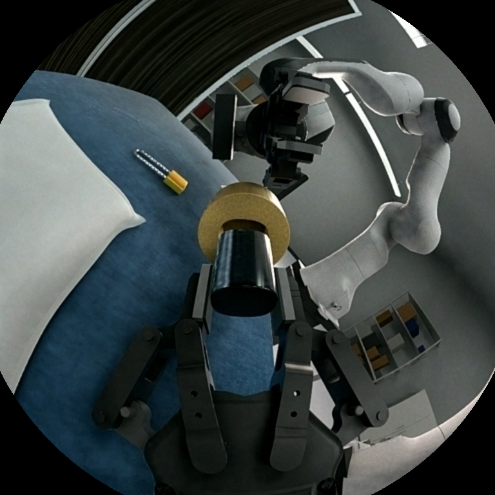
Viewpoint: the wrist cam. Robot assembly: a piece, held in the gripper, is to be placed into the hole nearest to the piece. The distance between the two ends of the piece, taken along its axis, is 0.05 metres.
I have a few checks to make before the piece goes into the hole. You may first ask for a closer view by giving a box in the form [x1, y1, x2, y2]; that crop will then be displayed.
[170, 200, 320, 350]
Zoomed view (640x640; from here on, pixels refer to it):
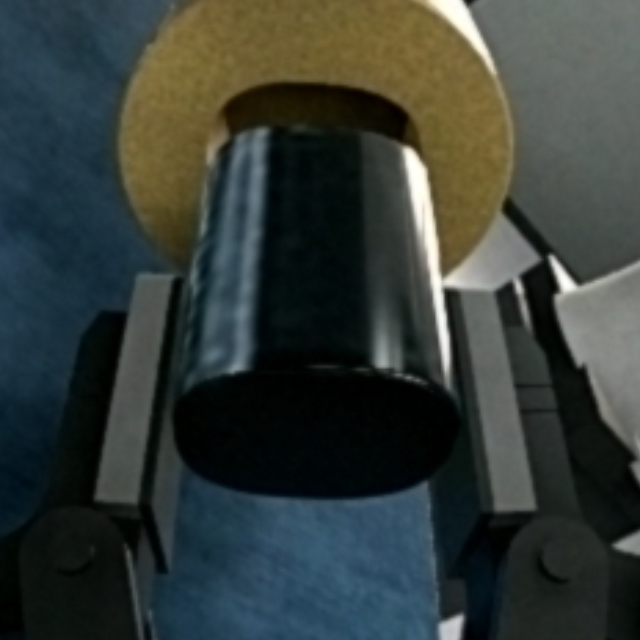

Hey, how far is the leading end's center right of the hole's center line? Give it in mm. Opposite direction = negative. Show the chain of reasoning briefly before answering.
Leading end at [314, 200], hole at [313, 166]
Gap along the axis ≈ 13.3 mm
Pushed straight in, it lands at [316, 163]
Its miss has a component of 2.3 px right
Scale that way ≈ 5.38 px/mm
Offset = 2.3 / 5.38 = 0.4 mm
=> 0.4

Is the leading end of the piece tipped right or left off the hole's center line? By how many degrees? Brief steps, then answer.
Leading end at [314, 200]
30 mm back along its center line: [315, 332]
If it were straight, that would be at [309, 309]
The difference has a component of 6.6 px right
At about 7.0 px/mm, that's 6.6 / 7.0 = 0.9 mm
Its rear end leans asin(0.9 / 30) = 2° that way, so its leading end points left
=> 2° left

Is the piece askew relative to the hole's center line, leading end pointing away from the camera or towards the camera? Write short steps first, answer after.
Leading end at [314, 200]
30 mm back along its center line: [315, 332]
If it were straight, that would be at [309, 309]
The difference has a component of 24.4 px away from the camera
At about 5.35 px/mm, that's 24.4 / 5.35 = 4.6 mm
Its rear end leans asin(4.6 / 30) = 9° that way, so its leading end points towards the camera
=> Towards

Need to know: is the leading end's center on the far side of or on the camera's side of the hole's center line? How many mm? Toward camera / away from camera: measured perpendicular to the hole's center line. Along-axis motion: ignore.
0.5 mm to the camera's side
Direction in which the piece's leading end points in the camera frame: [-0.02, -0.64, 0.76]
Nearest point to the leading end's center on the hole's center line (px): [311, 202]
